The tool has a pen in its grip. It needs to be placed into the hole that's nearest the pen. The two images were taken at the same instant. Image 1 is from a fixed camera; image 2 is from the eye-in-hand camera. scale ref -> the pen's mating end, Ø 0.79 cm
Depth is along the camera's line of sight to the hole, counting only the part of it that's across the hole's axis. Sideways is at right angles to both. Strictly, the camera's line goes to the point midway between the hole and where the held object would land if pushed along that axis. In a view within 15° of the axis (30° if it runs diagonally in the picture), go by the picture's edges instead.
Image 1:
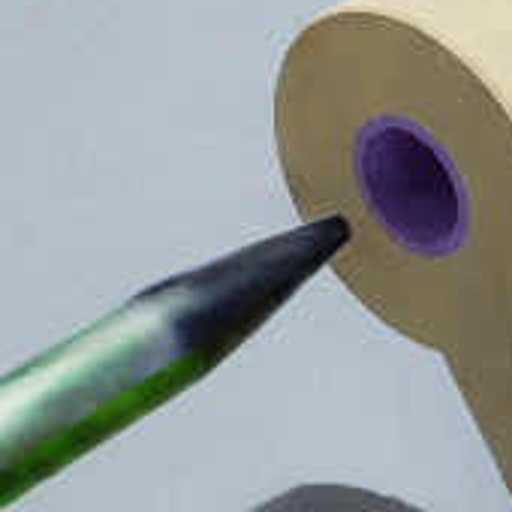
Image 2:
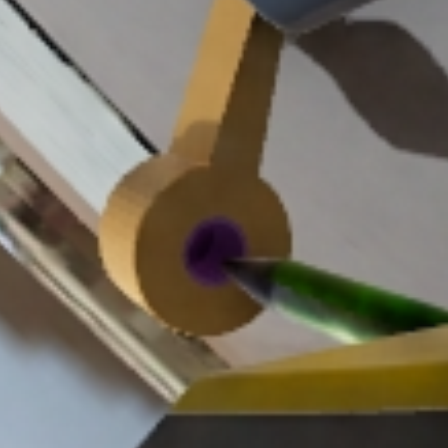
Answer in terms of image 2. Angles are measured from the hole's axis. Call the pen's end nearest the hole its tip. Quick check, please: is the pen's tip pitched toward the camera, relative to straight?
Yes
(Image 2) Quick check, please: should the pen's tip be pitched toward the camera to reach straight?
No
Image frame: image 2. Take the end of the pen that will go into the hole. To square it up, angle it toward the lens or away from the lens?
Away from the lens
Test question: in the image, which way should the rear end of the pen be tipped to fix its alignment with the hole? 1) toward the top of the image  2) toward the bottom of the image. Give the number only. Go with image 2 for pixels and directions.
2
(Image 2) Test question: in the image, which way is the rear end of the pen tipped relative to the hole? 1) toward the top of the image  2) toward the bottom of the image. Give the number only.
1
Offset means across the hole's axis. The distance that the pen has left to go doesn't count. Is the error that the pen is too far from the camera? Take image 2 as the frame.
No
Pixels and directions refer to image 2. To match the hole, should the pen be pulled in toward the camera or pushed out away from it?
Pushed out
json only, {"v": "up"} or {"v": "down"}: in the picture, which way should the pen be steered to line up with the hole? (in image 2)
{"v": "up"}
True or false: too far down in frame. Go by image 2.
True
